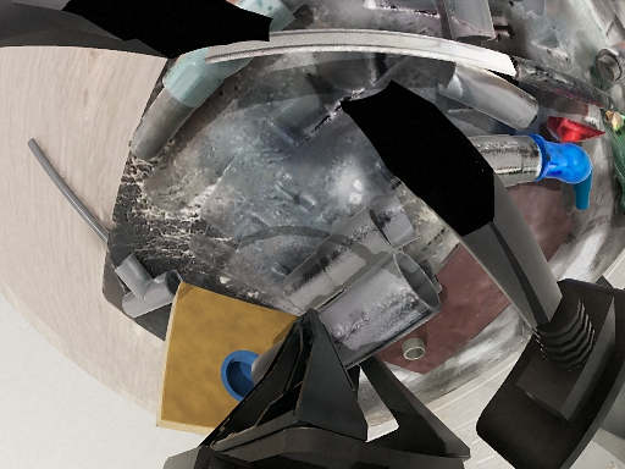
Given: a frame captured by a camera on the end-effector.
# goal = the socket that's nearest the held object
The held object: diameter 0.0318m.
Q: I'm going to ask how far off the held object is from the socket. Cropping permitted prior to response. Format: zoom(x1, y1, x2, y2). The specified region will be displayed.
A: zoom(130, 189, 410, 469)
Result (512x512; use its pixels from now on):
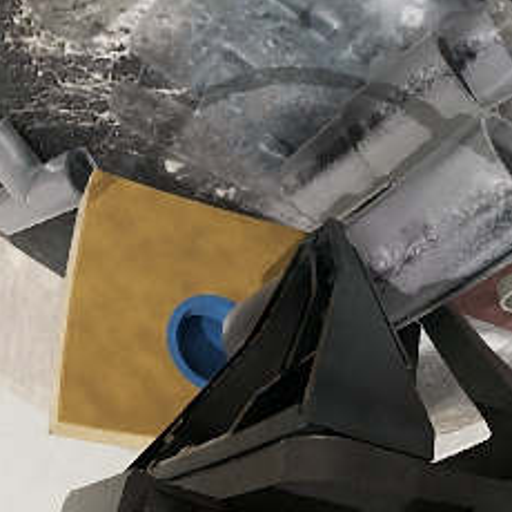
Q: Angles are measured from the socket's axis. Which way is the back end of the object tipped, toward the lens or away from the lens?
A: Away from the lens
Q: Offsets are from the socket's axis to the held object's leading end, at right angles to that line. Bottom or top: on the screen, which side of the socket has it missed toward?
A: bottom
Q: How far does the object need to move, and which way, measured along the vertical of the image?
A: 9.6 mm toward the top
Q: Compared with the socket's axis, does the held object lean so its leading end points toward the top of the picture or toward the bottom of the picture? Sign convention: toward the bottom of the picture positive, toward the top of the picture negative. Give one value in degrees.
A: -3.6
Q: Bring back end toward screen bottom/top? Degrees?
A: Toward screen top, 3.6°
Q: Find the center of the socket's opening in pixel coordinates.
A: (219, 343)
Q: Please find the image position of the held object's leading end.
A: (263, 343)
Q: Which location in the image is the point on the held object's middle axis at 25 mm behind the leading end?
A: (307, 318)
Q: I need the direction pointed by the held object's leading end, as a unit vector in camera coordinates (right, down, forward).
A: [-0.62, 0.65, 0.44]
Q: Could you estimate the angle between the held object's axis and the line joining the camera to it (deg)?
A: 38.5°
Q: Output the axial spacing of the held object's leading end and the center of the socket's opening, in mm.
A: 23.5 mm
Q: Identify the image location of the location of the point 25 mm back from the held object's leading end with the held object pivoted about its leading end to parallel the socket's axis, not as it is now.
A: (302, 315)
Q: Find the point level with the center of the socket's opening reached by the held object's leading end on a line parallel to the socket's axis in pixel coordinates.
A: (233, 364)
